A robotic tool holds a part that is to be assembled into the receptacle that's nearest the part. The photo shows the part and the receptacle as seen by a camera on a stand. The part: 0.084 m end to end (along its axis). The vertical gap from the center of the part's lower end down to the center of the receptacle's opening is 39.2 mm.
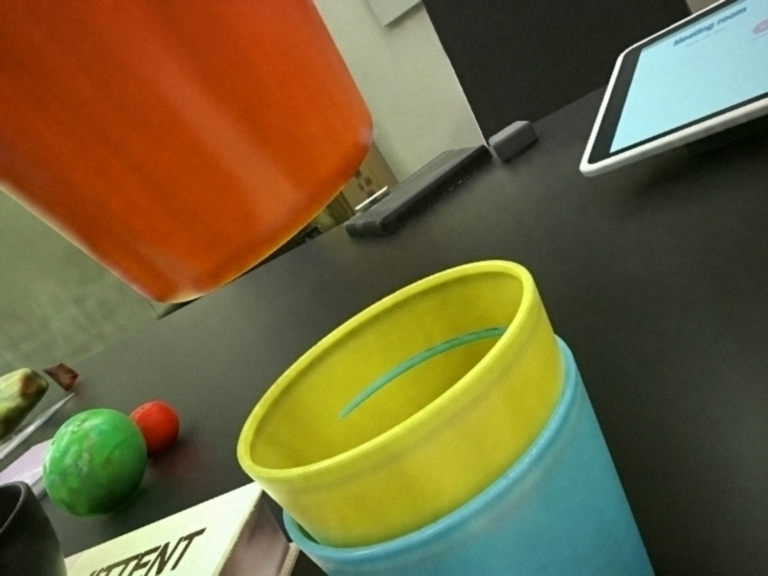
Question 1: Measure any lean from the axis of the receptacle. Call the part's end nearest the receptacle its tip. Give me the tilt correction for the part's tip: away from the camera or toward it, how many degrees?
Toward the camera, 8.0°
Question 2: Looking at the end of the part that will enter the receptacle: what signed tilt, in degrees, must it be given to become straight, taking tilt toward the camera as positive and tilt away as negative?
8.0°
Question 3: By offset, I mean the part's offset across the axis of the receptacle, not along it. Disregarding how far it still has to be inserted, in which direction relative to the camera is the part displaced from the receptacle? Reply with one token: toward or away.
toward
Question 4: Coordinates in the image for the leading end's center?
x=272, y=218
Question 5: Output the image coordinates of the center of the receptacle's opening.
x=378, y=352
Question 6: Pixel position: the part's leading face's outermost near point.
x=290, y=245
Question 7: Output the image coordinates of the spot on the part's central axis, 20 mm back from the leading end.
x=205, y=139
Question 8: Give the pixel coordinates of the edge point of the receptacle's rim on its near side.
x=419, y=410
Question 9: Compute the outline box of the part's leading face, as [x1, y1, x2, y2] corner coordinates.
[173, 139, 376, 308]
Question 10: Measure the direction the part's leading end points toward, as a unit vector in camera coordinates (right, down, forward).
[0.57, 0.72, 0.39]
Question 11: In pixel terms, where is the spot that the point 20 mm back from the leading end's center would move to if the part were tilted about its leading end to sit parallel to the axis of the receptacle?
x=215, y=132
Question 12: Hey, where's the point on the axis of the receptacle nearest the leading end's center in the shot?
x=283, y=209
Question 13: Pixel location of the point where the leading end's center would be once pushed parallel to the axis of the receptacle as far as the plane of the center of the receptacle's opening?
x=372, y=368
